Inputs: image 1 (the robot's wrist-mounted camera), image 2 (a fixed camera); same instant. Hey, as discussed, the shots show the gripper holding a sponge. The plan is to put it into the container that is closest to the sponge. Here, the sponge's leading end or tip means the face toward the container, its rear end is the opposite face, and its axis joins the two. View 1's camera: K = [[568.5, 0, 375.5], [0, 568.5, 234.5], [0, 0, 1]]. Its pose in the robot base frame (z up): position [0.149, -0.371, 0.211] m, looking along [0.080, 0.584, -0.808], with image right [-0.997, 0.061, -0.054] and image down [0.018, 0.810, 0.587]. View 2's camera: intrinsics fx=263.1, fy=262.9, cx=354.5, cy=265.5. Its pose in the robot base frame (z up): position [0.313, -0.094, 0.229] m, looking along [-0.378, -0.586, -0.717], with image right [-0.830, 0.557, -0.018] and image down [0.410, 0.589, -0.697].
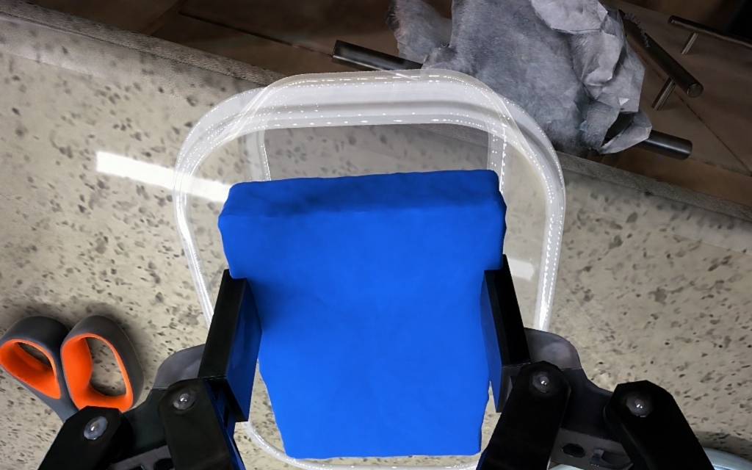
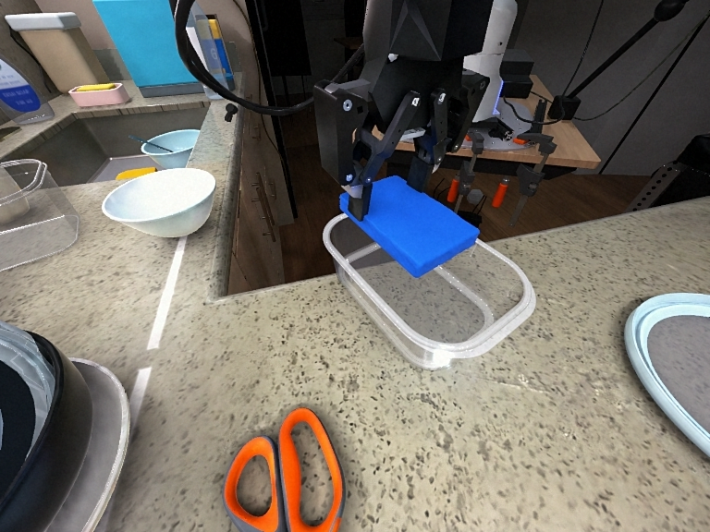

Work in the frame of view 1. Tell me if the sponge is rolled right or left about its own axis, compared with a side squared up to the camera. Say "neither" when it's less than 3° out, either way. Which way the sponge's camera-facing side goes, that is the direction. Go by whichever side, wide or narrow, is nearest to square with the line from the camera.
left
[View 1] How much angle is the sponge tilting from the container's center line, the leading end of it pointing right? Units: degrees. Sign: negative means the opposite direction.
-1
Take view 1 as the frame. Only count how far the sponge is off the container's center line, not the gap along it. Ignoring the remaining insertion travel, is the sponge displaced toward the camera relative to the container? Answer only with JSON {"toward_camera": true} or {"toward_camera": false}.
{"toward_camera": true}
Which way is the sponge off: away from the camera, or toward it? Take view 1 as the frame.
toward
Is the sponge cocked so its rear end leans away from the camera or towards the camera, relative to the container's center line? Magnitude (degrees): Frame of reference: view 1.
away, 2°
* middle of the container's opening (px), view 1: (375, 338)
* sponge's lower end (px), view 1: (375, 318)
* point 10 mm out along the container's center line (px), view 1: (373, 358)
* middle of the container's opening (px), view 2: (416, 252)
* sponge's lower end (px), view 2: (402, 225)
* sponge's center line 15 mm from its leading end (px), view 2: (405, 212)
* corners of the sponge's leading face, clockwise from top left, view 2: (338, 208), (394, 188), (476, 245), (415, 280)
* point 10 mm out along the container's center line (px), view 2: (418, 244)
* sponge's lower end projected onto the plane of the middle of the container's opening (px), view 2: (401, 237)
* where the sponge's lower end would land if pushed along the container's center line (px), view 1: (377, 289)
